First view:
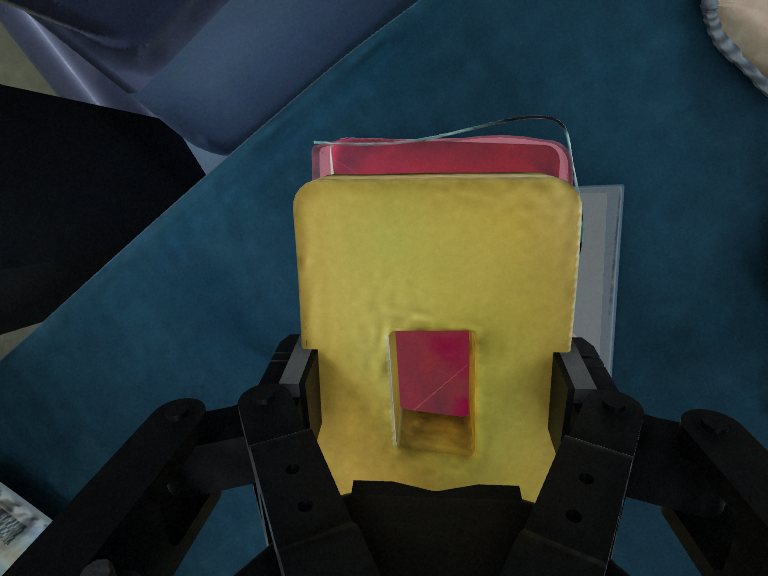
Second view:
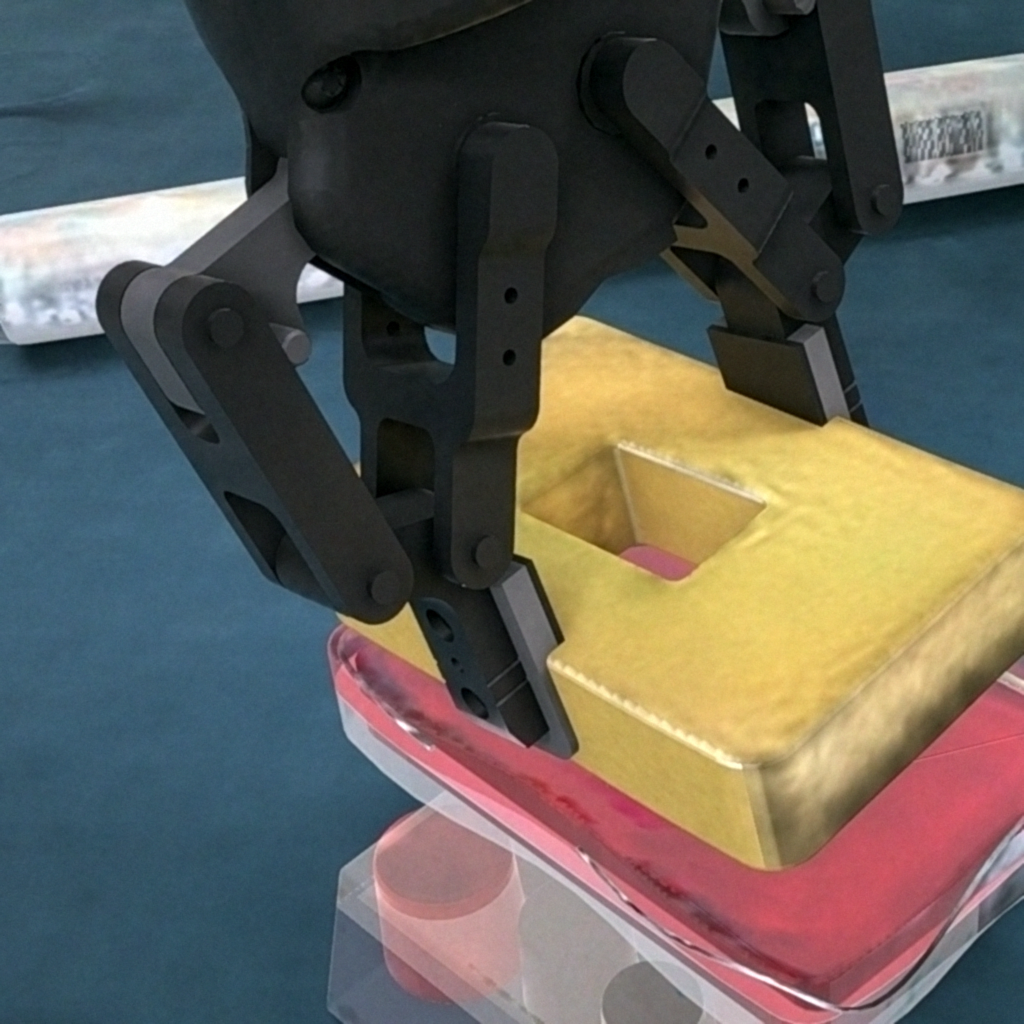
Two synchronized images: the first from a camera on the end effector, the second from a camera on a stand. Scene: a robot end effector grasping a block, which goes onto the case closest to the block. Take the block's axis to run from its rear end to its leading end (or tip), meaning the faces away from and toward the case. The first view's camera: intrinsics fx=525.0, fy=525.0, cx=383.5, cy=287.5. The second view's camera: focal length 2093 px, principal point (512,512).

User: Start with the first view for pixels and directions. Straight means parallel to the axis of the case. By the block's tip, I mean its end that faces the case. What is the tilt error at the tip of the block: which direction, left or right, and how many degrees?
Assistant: Left, 7°
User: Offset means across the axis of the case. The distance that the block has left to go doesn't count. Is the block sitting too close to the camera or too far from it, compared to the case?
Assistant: Too far
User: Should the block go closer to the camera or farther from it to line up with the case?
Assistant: Closer
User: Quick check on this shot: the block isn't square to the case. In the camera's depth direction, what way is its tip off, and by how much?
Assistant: Toward the camera, 3°
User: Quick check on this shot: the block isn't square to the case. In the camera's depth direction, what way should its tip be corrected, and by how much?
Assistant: Away from the camera, 3°
